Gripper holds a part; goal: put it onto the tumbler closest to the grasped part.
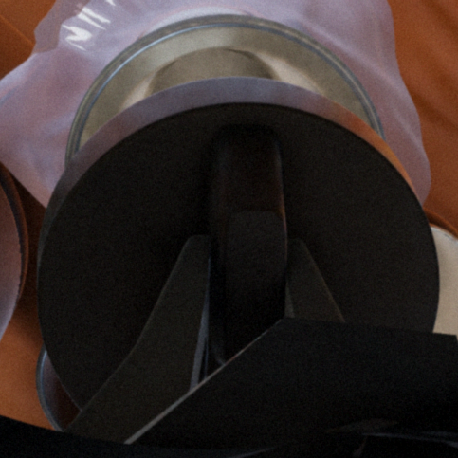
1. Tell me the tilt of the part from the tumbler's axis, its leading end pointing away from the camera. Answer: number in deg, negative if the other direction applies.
0
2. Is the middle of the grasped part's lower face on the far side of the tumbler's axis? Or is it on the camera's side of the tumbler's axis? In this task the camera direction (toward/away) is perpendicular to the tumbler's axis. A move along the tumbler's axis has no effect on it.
Far side
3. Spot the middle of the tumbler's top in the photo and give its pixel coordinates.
[233, 182]
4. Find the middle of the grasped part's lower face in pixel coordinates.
[240, 271]
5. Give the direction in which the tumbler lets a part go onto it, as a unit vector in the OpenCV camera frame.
[-0.19, -0.33, 0.93]
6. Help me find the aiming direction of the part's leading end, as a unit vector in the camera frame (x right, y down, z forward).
[-0.19, -0.34, 0.92]
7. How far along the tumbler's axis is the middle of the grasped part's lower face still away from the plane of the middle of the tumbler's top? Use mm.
Hard to tell from nearly end-on: probably 18 to 37 mm. A side view would settle it.
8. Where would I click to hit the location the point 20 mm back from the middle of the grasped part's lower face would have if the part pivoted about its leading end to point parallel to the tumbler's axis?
[248, 309]
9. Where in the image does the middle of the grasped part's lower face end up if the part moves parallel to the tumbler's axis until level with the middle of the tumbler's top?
[233, 235]
